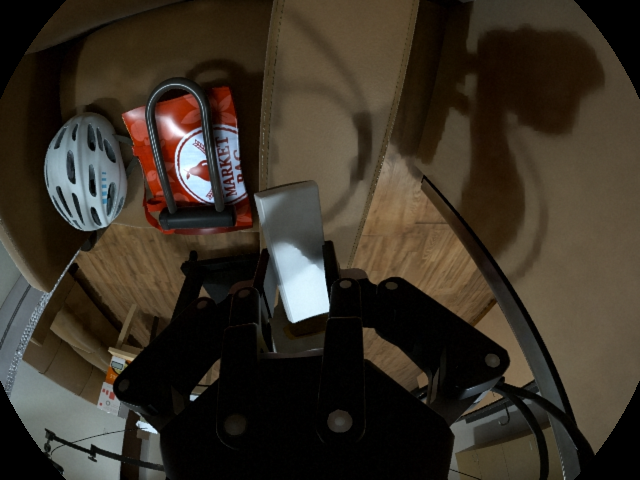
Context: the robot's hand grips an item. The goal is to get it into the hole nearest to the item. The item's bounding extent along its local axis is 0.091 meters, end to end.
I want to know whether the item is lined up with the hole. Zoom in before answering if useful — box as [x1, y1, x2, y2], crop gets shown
[210, 150, 480, 420]
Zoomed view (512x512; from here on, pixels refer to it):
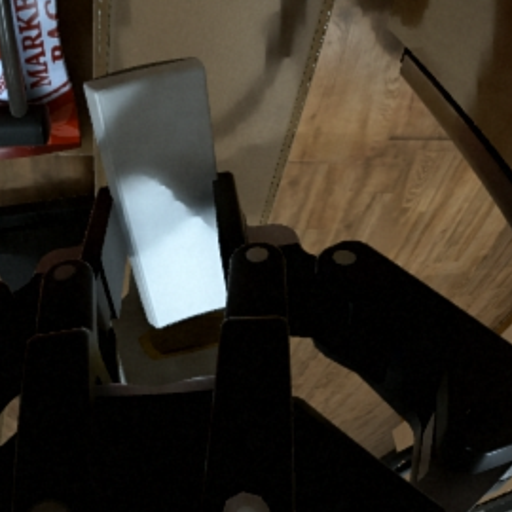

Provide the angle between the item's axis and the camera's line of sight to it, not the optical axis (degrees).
41°

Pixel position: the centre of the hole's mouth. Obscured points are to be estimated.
[194, 332]

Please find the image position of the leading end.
[190, 311]

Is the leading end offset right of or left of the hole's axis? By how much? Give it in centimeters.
left, 0.29 cm

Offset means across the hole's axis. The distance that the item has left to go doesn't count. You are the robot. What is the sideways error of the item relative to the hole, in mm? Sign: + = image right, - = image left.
-2.9 mm

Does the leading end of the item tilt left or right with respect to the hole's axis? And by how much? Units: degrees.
right, 15°

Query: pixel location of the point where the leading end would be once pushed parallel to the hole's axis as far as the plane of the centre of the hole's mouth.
[186, 334]

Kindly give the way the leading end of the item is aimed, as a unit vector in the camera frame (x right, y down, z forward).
[0.11, 0.85, 0.52]

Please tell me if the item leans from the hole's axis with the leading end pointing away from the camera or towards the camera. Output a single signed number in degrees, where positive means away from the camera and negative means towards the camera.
-6

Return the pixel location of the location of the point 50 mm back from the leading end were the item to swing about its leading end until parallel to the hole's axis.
[209, 217]

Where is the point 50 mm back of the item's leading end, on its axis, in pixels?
[168, 200]

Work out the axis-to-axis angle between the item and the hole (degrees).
16°
